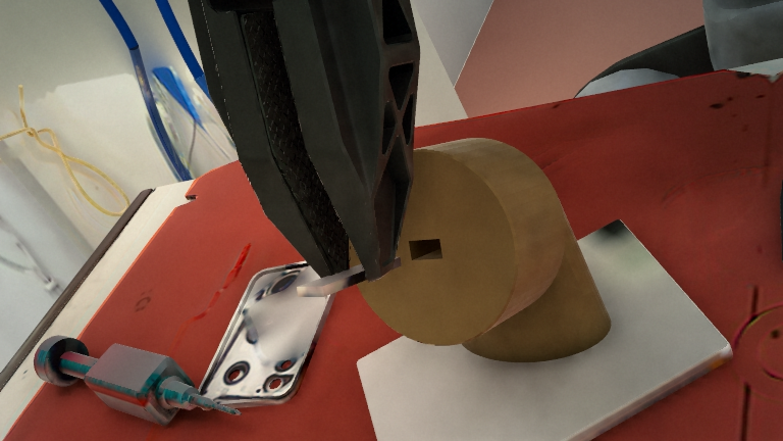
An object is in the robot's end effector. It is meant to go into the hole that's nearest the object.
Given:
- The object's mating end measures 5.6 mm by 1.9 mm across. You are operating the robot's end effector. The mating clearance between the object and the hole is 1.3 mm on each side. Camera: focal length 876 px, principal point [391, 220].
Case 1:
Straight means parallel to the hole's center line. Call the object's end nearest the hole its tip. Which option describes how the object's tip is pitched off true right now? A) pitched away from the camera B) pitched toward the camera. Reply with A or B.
A
